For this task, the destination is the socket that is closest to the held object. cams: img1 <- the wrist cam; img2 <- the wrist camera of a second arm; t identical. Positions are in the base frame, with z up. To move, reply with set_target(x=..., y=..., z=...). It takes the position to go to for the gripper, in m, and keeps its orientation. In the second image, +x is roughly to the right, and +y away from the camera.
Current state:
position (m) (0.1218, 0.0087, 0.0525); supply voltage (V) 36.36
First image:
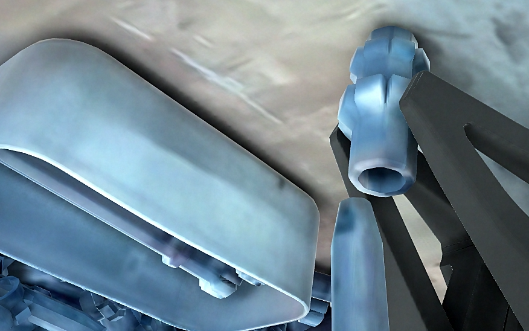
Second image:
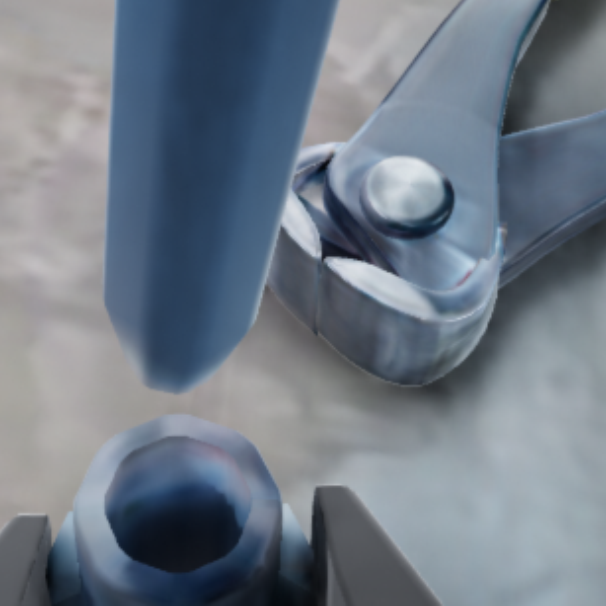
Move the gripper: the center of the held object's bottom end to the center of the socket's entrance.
set_target(x=0.1215, y=0.0017, z=0.0431)
